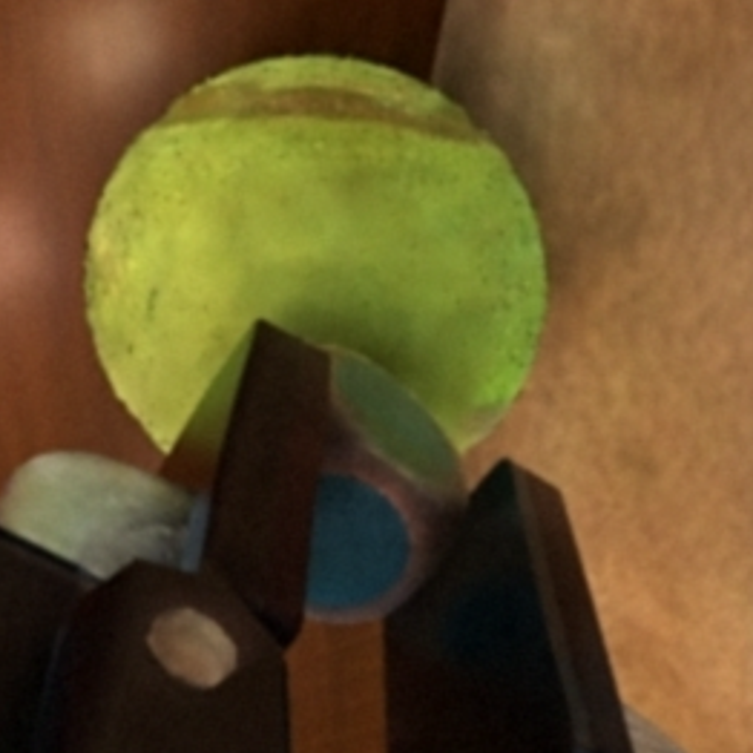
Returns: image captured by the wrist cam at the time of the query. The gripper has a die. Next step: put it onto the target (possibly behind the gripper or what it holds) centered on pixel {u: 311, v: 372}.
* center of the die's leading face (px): (342, 435)
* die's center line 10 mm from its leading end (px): (343, 483)
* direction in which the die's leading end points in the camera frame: [-0.04, -0.45, 0.89]
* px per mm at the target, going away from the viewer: 8.2
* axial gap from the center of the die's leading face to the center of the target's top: 5.2 mm
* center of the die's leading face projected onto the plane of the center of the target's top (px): (342, 413)
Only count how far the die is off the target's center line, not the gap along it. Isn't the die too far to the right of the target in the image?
Yes
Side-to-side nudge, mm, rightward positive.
-3.6 mm
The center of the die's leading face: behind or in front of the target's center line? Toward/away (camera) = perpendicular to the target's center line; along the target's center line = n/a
behind
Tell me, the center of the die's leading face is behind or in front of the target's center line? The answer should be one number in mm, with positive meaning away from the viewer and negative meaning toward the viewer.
4.9
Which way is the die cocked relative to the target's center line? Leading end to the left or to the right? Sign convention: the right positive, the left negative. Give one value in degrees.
-0.7
